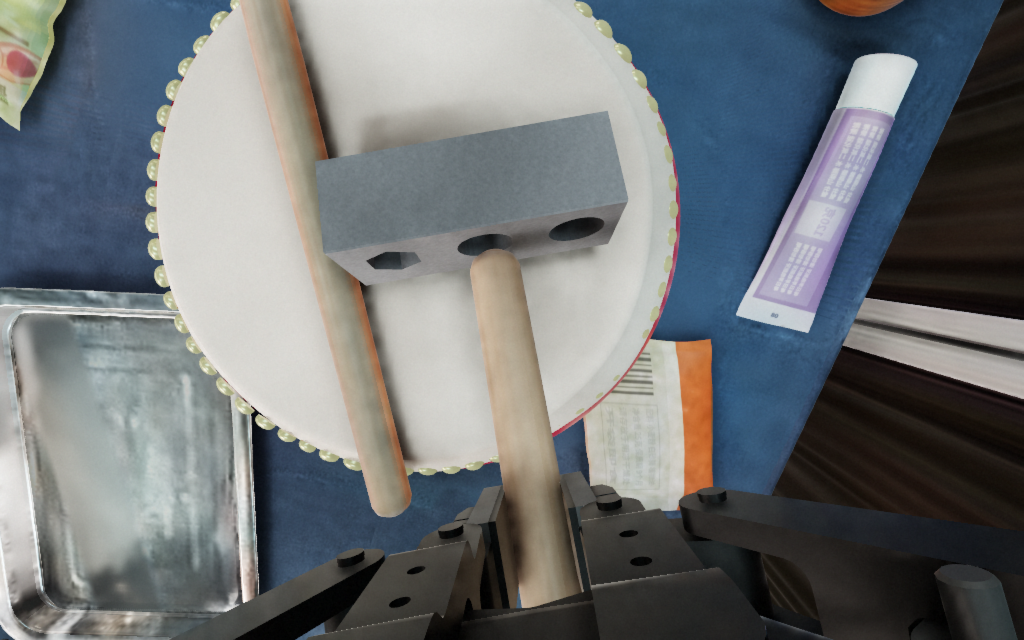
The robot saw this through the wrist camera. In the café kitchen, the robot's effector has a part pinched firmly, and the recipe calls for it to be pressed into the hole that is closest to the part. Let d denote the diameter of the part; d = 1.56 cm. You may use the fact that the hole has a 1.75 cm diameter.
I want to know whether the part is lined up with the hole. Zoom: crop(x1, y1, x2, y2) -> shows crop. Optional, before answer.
crop(380, 170, 640, 430)
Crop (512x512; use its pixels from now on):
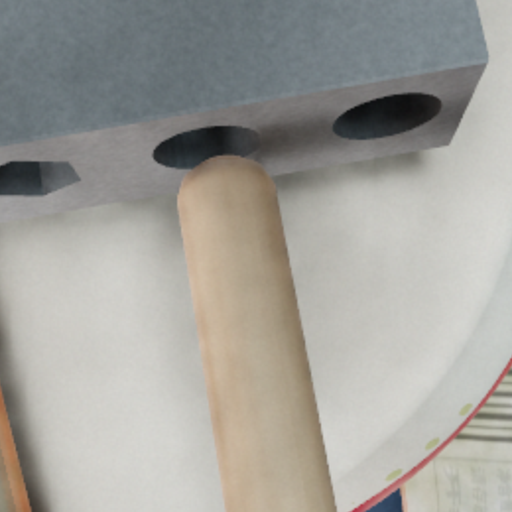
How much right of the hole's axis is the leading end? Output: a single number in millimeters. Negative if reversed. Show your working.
Leading end at [221, 166], hole at [207, 148]
Gap along the axis ≈ 3.1 mm
Pushed straight in, it lands at [218, 147]
Its miss has a component of 10.9 px right
Scale that way ≈ 6.28 px/mm
Offset = 10.9 / 6.28 = 1.7 mm
Answer: +1.7
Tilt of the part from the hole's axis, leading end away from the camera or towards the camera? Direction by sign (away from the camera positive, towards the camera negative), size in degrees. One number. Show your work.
If it were straight, the part would be seen about 70° from end-on
It's seen about 65° from end-on
Its rear end leans 70 - 65 = 5° towards the camera, so its leading end points away from the camera
Answer: +5
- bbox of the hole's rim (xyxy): [152, 125, 262, 168]
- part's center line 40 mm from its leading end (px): [264, 413]
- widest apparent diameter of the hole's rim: 111 px
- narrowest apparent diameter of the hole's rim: 40 px
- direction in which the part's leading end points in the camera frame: [-0.17, -0.94, 0.29]
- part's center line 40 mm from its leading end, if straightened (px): [263, 416]
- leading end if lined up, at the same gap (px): [210, 167]
